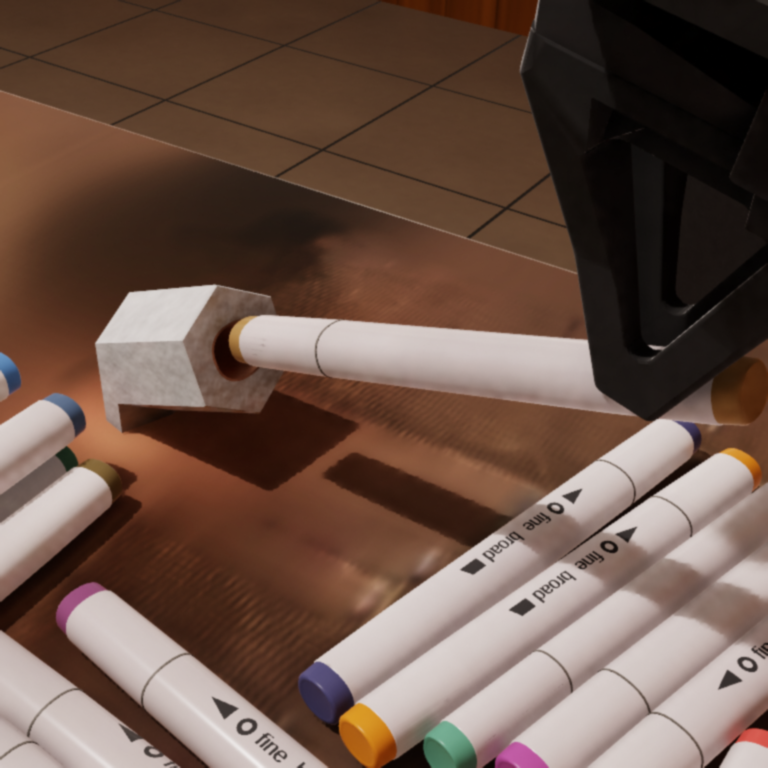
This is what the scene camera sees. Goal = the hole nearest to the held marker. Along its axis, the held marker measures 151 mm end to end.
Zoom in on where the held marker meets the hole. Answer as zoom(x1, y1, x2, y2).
zoom(160, 230, 390, 460)
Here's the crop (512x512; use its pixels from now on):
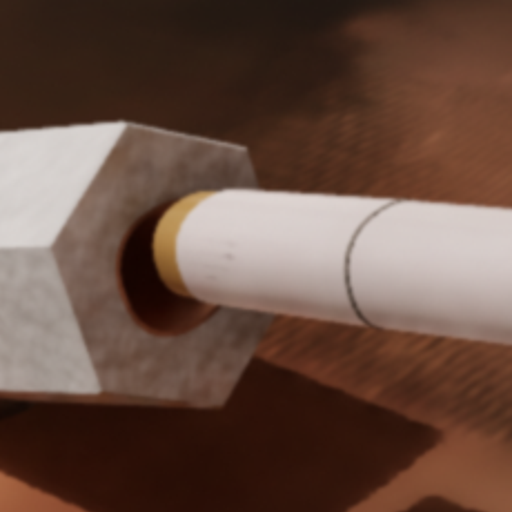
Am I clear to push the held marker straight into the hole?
No. Tilt the held marker's rear end 5° up in the image and 3° toward the camera, pivoting on its leading end. Move the held marker 3 mm down in the image and 2 mm away from the camera. Then slide it straight in.
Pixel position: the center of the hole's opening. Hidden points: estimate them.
x=176, y=267
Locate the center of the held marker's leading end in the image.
x=193, y=242
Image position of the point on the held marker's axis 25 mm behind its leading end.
x=329, y=257
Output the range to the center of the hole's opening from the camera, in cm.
33.5 cm
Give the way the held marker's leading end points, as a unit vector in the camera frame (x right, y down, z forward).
[-0.74, -0.10, 0.67]
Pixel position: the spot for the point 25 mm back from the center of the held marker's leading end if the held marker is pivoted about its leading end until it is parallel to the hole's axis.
x=322, y=238
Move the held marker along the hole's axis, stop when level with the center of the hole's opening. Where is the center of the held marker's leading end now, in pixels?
x=164, y=243
